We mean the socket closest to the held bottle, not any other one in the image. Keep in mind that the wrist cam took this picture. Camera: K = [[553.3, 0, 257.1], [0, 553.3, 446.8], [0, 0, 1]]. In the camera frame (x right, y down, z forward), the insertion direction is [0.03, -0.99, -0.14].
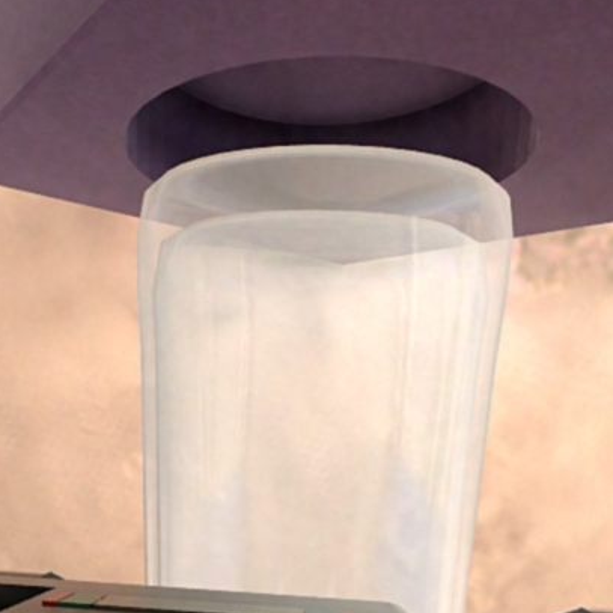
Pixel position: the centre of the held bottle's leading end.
(322, 194)
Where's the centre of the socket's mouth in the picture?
(322, 165)
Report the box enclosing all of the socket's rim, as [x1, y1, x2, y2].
[125, 56, 537, 218]
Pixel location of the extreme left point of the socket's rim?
(134, 166)
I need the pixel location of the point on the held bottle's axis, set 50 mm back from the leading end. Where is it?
(308, 442)
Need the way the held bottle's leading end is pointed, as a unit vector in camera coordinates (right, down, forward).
[0.03, -0.98, -0.22]
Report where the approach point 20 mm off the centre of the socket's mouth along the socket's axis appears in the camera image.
(317, 274)
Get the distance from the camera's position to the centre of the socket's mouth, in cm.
11.9 cm
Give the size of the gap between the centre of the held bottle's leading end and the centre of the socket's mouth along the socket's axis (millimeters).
4.2 mm
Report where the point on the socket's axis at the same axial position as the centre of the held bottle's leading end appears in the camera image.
(321, 188)
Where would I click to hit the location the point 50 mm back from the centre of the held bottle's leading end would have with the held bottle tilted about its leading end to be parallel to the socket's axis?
(310, 445)
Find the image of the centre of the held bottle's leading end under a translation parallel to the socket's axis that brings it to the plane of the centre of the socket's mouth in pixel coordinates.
(323, 171)
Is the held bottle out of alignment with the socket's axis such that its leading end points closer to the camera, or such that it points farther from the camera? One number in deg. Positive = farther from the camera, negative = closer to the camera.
-5
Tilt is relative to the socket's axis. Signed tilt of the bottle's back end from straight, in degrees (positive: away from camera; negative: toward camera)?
+5°
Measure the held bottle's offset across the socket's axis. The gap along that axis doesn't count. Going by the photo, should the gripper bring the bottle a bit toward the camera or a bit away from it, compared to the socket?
A bit toward the camera, 3.5 mm.
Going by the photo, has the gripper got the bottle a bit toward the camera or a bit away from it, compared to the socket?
A bit away from the camera, 3.5 mm.
